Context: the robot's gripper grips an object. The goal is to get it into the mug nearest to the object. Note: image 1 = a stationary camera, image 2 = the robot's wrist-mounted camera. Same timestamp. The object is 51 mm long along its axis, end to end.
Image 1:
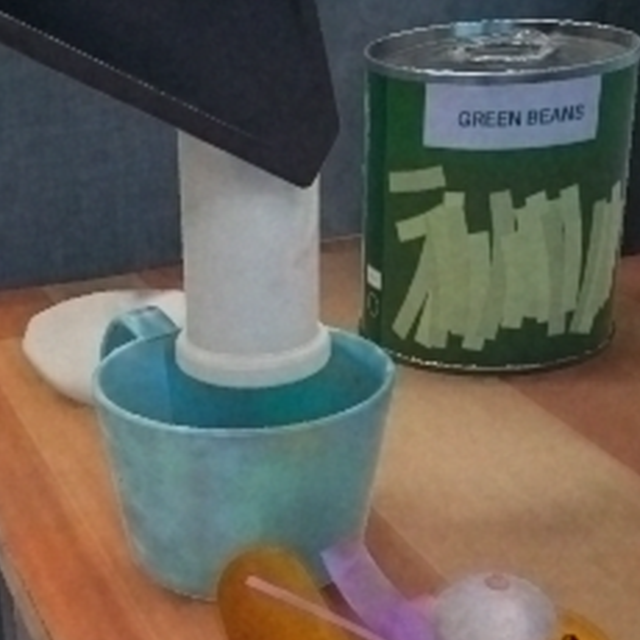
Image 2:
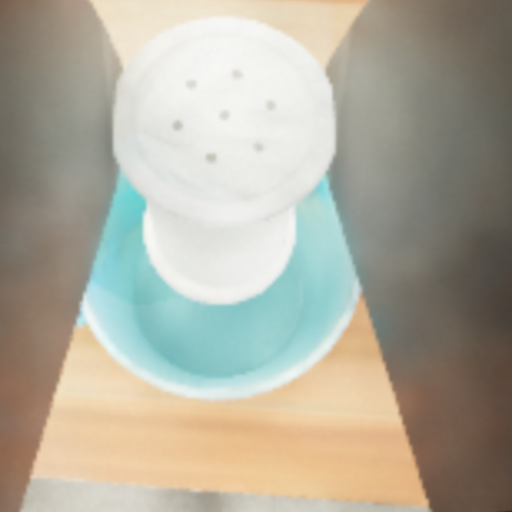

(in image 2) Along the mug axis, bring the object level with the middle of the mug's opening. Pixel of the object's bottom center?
(219, 233)
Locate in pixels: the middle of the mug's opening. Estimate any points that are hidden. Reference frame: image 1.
(241, 370)
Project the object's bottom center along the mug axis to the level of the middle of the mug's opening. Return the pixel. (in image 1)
(252, 368)
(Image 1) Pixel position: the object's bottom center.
(252, 359)
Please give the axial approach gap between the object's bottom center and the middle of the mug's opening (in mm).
2
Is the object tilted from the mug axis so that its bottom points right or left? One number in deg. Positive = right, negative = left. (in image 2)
-1.1
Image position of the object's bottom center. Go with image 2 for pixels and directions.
(219, 230)
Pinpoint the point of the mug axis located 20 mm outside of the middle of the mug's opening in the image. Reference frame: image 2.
(217, 211)
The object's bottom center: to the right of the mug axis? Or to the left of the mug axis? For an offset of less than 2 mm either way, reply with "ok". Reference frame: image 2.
ok
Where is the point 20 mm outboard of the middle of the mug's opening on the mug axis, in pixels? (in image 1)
(239, 271)
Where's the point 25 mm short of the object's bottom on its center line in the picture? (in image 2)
(221, 185)
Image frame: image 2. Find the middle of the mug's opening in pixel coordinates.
(218, 245)
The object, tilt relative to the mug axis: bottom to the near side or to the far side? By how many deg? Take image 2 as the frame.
0.9° to the far side
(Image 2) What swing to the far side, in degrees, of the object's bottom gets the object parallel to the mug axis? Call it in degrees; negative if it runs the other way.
-0.9
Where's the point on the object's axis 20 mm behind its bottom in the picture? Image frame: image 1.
(250, 260)
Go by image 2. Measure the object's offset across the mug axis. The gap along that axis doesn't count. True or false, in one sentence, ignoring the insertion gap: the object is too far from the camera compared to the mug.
True, it is too far from the camera.
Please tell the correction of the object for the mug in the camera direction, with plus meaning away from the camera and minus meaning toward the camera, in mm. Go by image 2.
-2 mm
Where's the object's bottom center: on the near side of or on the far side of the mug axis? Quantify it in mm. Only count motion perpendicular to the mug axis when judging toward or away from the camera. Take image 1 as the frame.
1 mm to the far side
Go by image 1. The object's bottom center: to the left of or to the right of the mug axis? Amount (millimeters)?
2 mm right
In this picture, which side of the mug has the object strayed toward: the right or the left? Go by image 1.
It has strayed toward the right.
